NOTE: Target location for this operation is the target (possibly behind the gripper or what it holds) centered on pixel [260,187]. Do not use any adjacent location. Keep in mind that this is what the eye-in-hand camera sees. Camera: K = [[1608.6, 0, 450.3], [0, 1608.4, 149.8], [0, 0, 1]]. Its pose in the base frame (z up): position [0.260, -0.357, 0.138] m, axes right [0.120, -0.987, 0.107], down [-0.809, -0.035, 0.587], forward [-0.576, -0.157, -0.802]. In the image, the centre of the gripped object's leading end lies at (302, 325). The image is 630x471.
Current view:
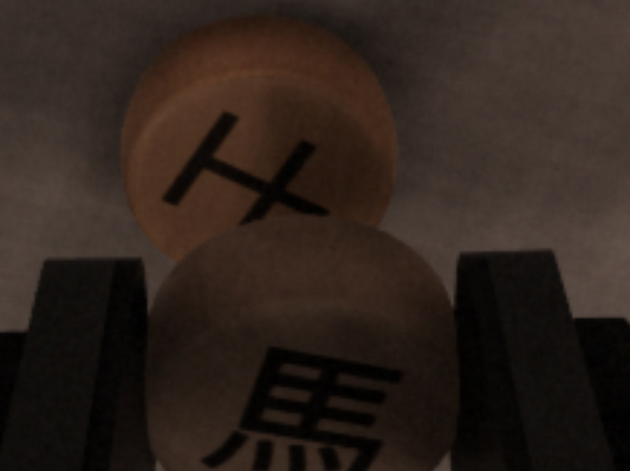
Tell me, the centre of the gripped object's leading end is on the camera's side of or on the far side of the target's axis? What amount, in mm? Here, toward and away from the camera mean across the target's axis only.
camera's side, 0.5 mm

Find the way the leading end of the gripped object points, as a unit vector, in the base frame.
[0.03, -0.02, -1.00]

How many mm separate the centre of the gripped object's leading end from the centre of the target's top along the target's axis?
19.3 mm

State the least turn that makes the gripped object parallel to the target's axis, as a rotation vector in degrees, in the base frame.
[1, 1, 0]

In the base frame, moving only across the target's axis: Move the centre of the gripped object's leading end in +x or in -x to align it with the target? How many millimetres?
-x, 0.8 mm

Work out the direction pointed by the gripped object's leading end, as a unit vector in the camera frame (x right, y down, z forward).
[-0.09, -0.61, 0.79]

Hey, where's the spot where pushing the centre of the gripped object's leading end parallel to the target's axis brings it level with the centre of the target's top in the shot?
(295, 181)
